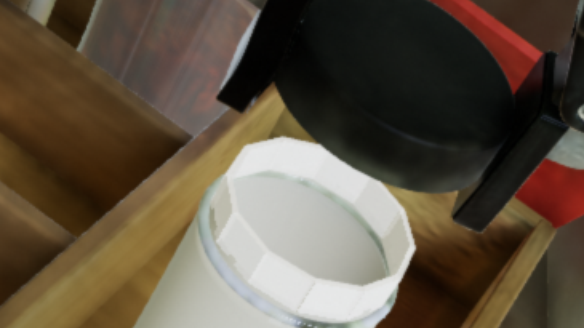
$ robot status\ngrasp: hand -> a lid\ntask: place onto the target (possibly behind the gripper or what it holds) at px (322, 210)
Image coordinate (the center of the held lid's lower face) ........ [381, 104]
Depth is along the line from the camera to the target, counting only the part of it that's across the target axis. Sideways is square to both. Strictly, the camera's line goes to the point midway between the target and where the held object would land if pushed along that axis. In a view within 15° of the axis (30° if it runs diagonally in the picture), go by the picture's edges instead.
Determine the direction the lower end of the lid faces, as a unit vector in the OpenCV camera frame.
[-0.43, 0.65, 0.62]
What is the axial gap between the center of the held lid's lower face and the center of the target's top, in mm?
27.0
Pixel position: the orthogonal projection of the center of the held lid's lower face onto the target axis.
[377, 121]
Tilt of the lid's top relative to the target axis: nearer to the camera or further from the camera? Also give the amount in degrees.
0°
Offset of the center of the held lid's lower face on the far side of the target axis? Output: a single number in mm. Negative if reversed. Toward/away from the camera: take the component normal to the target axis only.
6.3
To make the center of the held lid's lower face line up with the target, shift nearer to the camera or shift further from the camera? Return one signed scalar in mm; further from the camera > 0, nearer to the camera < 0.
-6.3
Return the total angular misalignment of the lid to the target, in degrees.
1
